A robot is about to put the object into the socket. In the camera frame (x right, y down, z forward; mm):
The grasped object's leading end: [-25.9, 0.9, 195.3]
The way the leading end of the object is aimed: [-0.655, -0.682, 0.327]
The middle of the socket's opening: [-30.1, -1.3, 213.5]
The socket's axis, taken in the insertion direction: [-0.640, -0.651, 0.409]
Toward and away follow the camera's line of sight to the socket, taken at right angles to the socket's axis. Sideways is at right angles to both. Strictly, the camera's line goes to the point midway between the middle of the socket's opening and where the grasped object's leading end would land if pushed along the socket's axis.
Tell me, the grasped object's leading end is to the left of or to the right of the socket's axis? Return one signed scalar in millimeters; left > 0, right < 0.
+0.1
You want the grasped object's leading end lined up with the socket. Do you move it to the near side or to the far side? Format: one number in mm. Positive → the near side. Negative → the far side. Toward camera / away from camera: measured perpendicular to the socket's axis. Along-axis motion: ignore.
-14.8
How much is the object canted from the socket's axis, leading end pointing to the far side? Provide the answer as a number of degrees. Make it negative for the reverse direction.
-5
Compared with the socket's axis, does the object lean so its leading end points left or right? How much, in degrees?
0°
